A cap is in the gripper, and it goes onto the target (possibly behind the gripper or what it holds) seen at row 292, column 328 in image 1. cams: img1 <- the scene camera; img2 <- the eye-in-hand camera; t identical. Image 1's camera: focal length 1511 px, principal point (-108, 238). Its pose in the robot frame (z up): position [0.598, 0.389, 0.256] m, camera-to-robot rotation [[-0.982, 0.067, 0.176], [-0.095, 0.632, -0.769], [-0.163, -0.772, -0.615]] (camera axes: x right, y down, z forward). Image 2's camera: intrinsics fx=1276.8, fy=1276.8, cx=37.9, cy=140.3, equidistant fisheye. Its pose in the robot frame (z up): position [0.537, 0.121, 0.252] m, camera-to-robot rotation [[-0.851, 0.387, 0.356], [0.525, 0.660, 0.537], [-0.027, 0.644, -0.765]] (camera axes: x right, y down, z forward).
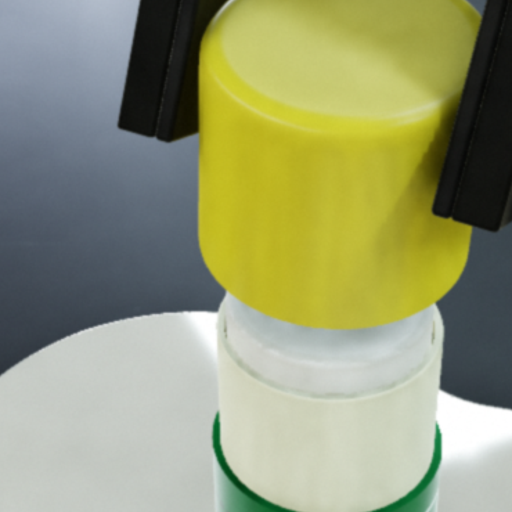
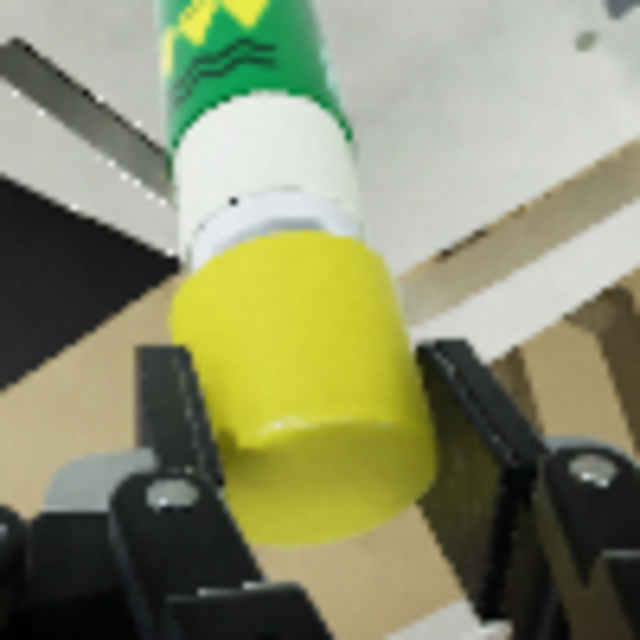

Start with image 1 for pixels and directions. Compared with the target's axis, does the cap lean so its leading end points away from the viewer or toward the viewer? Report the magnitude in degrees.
Away, 4 degrees
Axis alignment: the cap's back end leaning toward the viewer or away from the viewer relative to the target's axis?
Toward
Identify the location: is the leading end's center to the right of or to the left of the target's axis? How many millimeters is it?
Right, 0.2 mm
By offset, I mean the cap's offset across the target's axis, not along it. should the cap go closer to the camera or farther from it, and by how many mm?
closer to the camera, 2.4 mm
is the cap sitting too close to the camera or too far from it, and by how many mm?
too far from the camera, 2.4 mm
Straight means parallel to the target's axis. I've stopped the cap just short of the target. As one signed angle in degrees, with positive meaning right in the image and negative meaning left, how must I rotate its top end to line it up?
-2°
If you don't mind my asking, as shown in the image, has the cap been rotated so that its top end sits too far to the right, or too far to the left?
Its top end sits 2° too far to the right.
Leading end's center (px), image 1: (330, 235)
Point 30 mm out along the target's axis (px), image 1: (331, 88)
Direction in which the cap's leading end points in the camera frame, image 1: [0.14, 0.72, 0.68]
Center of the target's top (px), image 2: (280, 281)
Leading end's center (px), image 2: (282, 307)
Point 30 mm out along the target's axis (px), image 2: (304, 453)
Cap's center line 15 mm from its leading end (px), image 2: (301, 397)
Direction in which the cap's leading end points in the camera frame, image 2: [-0.04, -0.68, 0.73]
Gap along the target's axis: 7.1 mm
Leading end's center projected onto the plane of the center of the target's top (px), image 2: (277, 270)
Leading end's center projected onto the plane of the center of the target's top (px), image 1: (329, 280)
